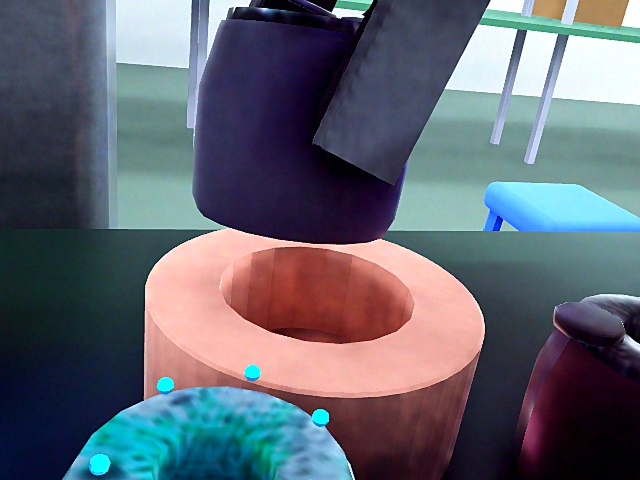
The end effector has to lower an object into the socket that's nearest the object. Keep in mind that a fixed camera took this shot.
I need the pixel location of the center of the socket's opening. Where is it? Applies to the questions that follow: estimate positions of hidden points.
[317, 288]
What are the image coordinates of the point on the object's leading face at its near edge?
[286, 241]
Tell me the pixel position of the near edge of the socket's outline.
[313, 342]
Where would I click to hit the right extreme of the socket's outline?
[414, 300]
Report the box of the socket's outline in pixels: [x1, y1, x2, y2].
[219, 246, 413, 344]
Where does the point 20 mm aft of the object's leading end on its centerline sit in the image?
[303, 137]
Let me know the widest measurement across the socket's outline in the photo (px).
195
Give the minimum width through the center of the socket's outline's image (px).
94
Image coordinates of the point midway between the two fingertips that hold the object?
[288, 137]
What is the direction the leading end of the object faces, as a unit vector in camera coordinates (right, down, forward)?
[-0.14, 0.96, 0.26]
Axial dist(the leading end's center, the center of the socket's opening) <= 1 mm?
No
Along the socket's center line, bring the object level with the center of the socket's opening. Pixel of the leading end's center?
[284, 290]
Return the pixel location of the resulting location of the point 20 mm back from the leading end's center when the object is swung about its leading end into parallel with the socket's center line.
[301, 139]
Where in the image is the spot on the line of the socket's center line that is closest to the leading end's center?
[327, 215]
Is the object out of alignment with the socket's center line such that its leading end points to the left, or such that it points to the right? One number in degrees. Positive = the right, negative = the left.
-1
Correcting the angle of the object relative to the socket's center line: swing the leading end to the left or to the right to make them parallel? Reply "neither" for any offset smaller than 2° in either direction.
neither
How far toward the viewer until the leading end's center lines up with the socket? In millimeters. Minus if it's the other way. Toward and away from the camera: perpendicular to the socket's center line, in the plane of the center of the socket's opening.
-3.6
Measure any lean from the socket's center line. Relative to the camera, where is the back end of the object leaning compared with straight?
Away from the camera
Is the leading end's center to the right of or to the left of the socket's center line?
Left
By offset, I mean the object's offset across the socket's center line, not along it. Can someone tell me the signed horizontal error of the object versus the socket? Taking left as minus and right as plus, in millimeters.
-8.8 mm
